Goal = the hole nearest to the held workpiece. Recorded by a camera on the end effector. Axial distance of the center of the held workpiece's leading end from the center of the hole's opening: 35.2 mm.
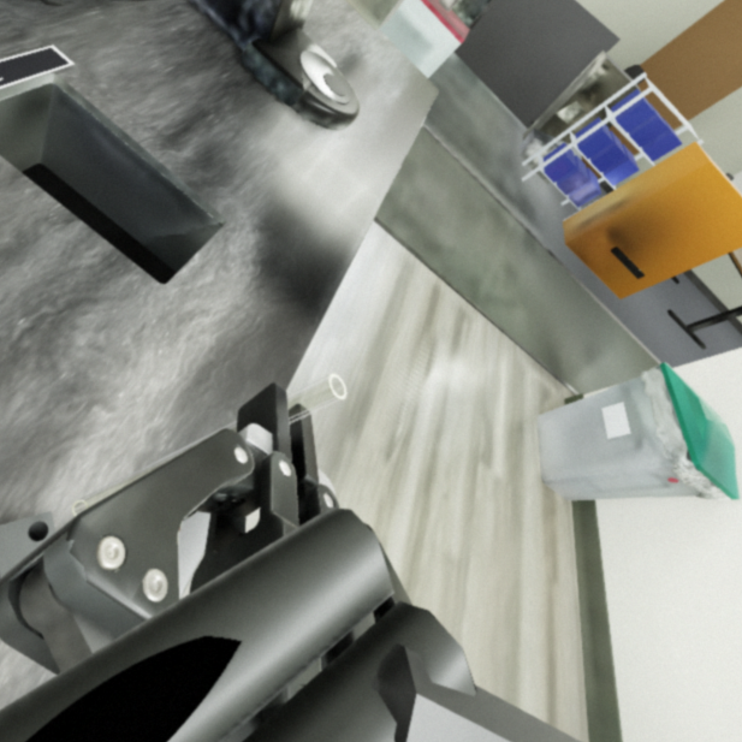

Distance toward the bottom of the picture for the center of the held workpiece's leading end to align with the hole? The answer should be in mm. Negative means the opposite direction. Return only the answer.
3.9
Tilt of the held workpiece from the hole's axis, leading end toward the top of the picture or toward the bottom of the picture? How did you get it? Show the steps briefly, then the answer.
Leading end at (79, 508)
50 mm back along its center line: (120, 489)
If it were straight, that would be at (120, 473)
The difference has a component of 13.7 px toward the bottom of the picture
At about 1.7 px/mm, that's 13.7 / 1.7 = 8.1 mm
Its back end leans asin(8.1 / 50) = 9° that way, so its leading end points toward the top of the picture
Answer: Up
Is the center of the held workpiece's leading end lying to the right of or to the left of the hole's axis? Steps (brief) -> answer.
Leading end at (79, 508), hole at (38, 531)
Gap along the axis ≈ 35.2 mm
Pushed straight in, it lands at (54, 530)
Its miss has a component of 14.5 px right
Scale that way ≈ 1.56 px/mm
Offset = 14.5 / 1.56 = 9.3 mm
Answer: Right
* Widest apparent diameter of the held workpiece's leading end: 19 px
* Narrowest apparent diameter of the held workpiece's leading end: 16 px
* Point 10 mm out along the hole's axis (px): (45, 525)
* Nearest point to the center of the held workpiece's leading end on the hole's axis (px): (63, 509)
